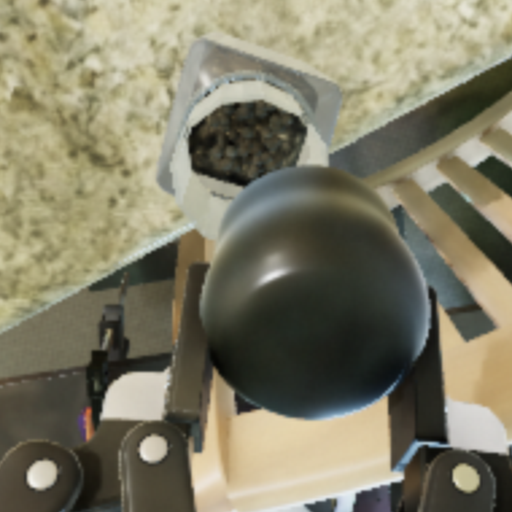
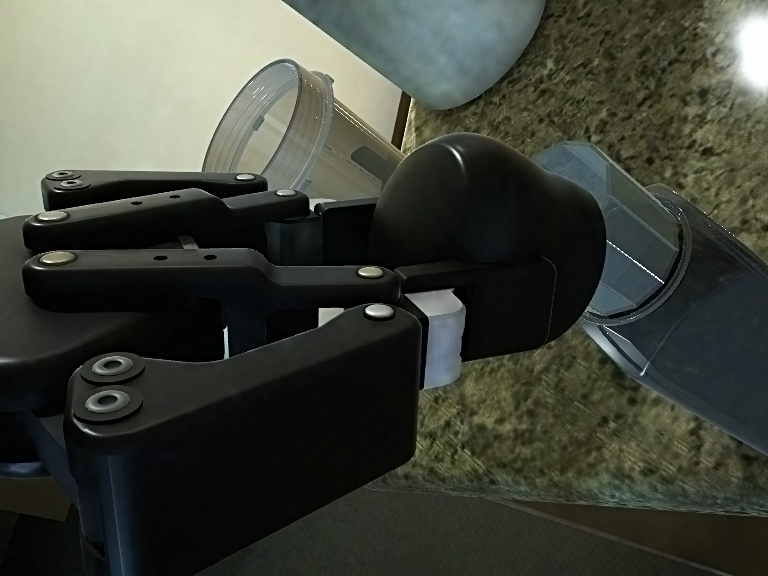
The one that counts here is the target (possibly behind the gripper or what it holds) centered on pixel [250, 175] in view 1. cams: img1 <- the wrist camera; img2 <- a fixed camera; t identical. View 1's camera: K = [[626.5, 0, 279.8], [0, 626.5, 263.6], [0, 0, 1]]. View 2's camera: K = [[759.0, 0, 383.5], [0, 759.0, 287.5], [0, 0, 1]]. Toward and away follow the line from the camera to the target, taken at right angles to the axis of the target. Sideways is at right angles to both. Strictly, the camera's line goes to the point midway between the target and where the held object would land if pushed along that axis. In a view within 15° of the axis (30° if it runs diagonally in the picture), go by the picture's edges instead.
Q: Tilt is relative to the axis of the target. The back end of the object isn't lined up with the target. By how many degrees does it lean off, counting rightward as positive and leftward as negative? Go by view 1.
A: -4°
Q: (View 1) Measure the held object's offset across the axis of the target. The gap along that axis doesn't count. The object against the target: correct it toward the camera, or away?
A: toward the camera
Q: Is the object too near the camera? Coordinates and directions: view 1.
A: No
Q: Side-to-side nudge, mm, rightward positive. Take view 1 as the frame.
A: -10.1 mm
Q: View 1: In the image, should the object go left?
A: Yes
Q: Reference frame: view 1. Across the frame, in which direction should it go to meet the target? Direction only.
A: left
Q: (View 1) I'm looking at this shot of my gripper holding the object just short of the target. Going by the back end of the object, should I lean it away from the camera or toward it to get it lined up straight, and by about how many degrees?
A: Toward the camera, 9°
